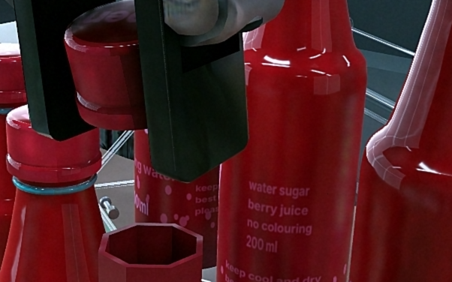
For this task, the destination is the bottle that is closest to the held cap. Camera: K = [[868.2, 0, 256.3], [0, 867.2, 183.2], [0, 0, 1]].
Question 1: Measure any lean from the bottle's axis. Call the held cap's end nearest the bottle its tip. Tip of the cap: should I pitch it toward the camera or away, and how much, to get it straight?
Toward, 9°
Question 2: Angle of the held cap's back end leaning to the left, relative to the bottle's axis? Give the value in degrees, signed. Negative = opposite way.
+11
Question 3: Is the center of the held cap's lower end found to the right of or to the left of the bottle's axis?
left
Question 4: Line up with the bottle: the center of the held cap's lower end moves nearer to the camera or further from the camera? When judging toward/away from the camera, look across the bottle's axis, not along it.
nearer
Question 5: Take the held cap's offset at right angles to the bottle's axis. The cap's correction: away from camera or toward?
Toward the camera.
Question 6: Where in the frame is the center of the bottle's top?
(151, 244)
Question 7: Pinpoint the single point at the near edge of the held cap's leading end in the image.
(150, 128)
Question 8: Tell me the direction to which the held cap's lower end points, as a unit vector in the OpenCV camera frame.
[0.12, 0.84, 0.53]
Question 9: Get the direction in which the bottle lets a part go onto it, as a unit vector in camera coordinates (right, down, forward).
[-0.05, 0.93, 0.37]
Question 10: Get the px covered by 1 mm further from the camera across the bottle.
2.0
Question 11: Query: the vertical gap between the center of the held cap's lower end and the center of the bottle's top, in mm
33.3
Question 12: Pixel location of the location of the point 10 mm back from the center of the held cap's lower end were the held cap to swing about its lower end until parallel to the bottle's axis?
(148, 49)
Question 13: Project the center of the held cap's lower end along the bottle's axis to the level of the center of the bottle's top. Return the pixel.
(148, 241)
